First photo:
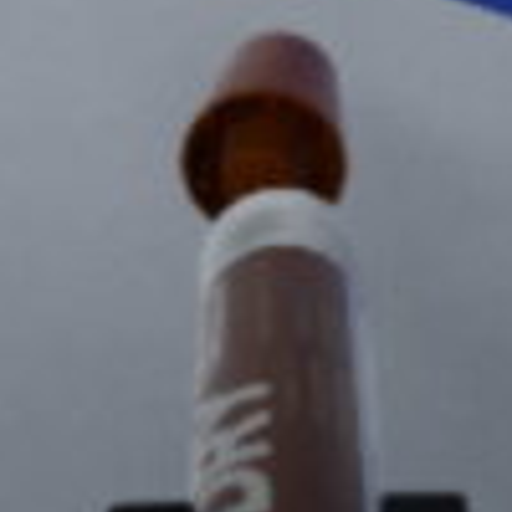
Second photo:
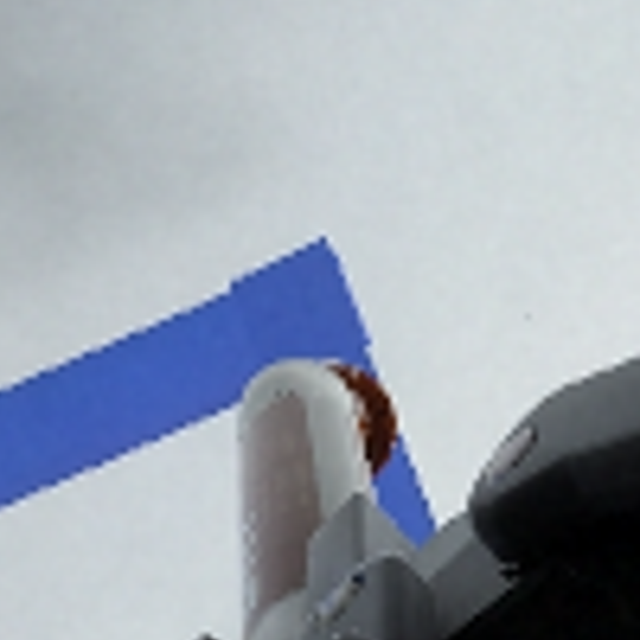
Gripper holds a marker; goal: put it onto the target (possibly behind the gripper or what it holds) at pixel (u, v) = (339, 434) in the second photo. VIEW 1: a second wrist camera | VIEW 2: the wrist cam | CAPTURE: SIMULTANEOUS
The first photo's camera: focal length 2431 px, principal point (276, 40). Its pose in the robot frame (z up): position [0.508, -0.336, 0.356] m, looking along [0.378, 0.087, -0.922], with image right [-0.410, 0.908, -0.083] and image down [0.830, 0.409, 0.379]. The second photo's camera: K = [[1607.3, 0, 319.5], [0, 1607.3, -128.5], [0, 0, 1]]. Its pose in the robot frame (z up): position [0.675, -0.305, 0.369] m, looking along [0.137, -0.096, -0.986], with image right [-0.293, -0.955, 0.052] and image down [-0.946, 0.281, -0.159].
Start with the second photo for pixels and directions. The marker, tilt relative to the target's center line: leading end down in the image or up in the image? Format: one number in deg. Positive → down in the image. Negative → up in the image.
-8
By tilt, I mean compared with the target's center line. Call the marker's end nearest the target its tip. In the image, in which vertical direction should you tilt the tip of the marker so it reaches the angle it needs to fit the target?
Down
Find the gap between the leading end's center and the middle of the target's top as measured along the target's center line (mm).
4.5 mm
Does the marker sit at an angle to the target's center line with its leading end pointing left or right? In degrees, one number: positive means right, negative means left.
0
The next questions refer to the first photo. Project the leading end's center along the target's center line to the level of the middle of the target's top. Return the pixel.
(285, 243)
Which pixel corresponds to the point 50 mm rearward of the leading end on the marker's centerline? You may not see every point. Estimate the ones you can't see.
(285, 462)
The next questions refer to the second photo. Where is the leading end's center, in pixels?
(295, 417)
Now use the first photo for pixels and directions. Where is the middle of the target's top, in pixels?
(259, 186)
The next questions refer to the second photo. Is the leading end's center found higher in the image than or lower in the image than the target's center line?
higher
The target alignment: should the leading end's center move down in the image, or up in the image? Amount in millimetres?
down, 3.4 mm
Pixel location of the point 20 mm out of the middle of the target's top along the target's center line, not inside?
(348, 460)
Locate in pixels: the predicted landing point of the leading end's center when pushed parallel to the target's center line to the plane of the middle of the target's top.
(294, 411)
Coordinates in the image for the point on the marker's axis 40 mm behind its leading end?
(308, 516)
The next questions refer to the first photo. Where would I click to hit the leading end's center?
(281, 262)
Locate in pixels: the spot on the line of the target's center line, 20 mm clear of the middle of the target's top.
(242, 269)
